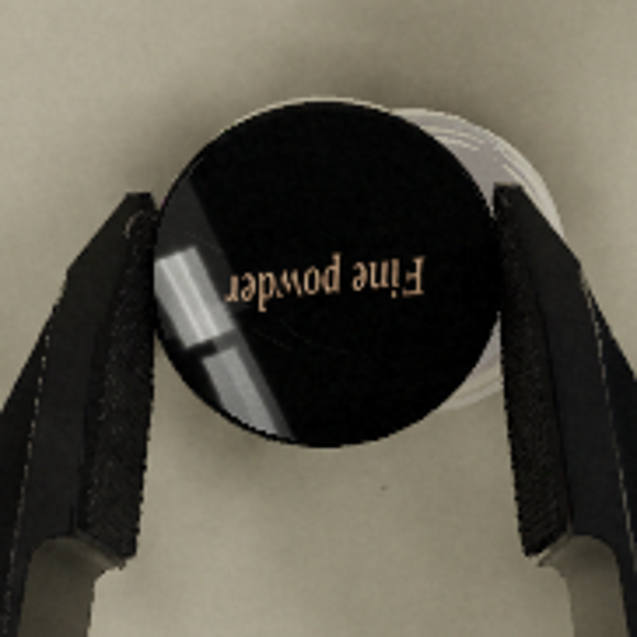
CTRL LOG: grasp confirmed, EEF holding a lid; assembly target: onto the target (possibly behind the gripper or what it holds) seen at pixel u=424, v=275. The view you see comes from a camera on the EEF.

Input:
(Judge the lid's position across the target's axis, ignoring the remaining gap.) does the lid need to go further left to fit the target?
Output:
no
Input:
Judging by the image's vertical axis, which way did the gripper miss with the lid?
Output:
Up
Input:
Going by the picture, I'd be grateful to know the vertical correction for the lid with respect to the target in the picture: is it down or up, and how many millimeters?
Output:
Down, 4 mm
